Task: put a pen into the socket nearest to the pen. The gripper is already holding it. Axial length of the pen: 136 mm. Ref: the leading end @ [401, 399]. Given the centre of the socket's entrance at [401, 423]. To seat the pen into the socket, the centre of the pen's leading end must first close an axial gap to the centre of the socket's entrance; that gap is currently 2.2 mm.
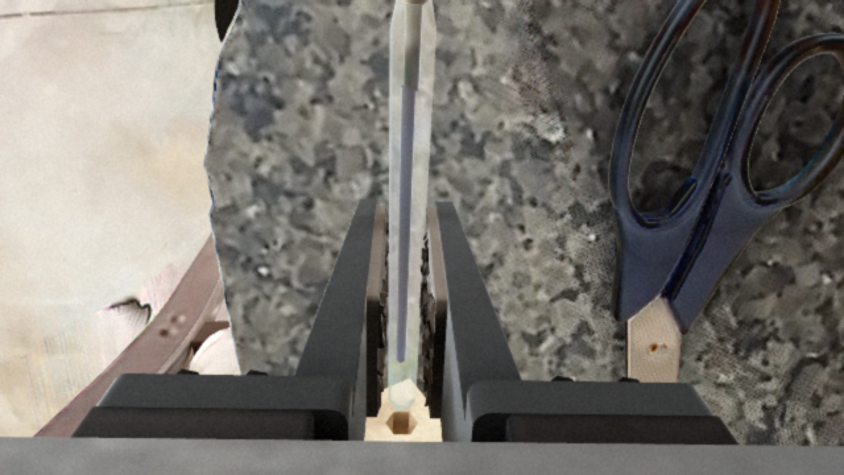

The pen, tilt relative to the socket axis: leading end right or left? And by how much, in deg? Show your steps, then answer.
Leading end at [401, 399]
50 mm back along its center line: [405, 283]
If it were straight, that would be at [409, 261]
The difference has a component of 2.5 px left
At about 4.08 px/mm, that's 2.5 / 4.08 = 0.6 mm
Its rear end leans asin(0.6 / 50) = 1° that way, so its leading end points right
So: right, 1°
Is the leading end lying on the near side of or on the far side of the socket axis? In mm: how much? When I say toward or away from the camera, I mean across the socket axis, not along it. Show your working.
Leading end at [401, 399], socket at [401, 423]
Gap along the axis ≈ 2.2 mm
Pushed straight in, it lands at [401, 404]
Its miss has a component of 18.4 px to the far side
Scale that way ≈ 2.7 px/mm
Offset = 18.4 / 2.7 = 6.8 mm
So: far side, 6.8 mm
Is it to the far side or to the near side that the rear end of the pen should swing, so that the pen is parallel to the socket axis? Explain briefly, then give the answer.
Leading end at [401, 399]
50 mm back along its center line: [405, 283]
If it were straight, that would be at [409, 261]
The difference has a component of 19.8 px to the near side
At about 2.46 px/mm, that's 19.8 / 2.46 = 8.0 mm
Its rear end leans asin(8.0 / 50) = 9° that way, so its leading end points to the far side
So: far side
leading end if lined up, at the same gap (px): [402, 417]
